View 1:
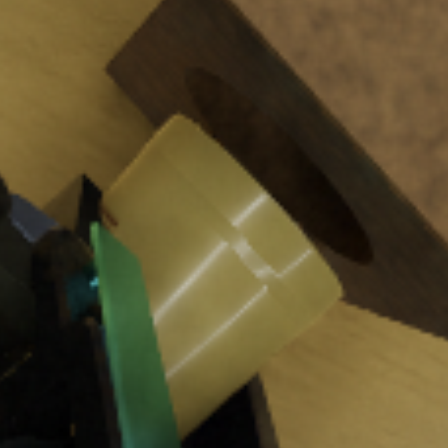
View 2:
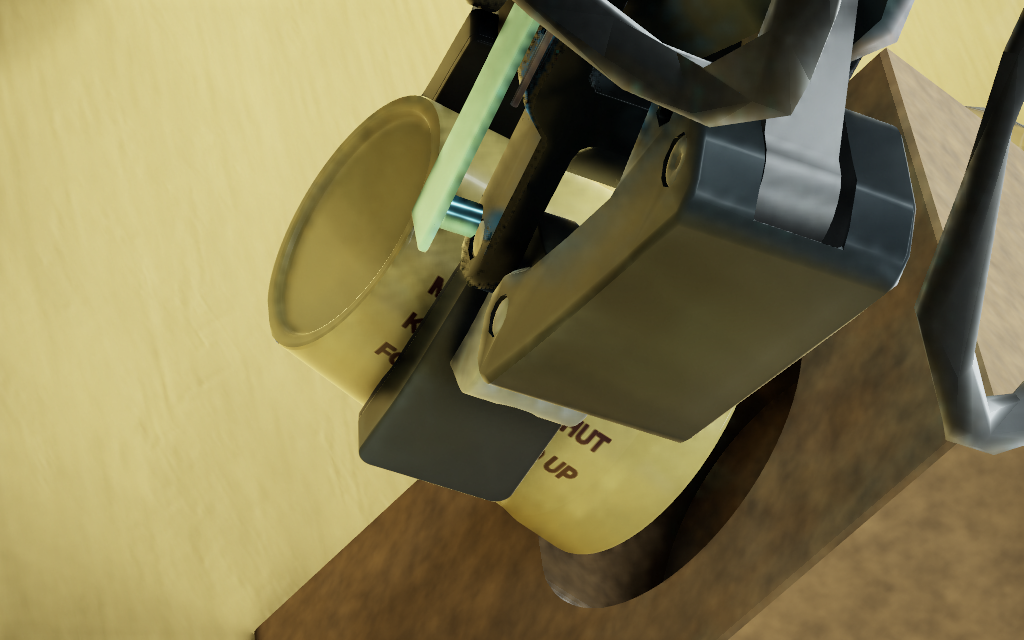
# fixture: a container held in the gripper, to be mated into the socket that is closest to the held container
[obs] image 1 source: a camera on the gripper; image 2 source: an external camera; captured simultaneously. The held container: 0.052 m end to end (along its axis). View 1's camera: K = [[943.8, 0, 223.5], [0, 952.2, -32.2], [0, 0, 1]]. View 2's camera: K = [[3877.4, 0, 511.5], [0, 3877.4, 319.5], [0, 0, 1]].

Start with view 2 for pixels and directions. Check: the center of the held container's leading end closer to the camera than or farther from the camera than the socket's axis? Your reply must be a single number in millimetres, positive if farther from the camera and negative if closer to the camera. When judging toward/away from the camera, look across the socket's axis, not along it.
-3.6
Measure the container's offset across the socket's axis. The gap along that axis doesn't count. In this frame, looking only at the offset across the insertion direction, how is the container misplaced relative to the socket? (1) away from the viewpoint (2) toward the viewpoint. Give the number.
2
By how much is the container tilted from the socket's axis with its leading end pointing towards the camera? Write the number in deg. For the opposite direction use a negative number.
1
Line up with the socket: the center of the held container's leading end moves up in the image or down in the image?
Down
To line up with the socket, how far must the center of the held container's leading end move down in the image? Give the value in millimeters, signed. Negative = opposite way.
2.9
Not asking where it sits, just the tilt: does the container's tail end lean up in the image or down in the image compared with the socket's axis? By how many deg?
3 degrees down
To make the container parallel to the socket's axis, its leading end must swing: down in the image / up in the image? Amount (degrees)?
3 degrees down
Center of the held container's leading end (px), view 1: (256,202)
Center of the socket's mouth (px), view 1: (273,165)
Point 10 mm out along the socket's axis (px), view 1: (237,202)
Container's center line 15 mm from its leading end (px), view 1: (198,260)
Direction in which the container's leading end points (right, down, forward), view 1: [0.72, -0.65, 0.24]
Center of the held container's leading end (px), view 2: (647,401)
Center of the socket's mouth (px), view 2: (666,439)
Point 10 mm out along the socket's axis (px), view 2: (614,404)
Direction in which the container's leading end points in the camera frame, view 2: [0.78, 0.45, 0.44]
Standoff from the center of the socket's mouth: 8.0 mm
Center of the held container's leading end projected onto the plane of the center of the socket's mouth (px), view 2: (689,429)
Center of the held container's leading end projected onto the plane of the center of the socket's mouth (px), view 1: (285,172)
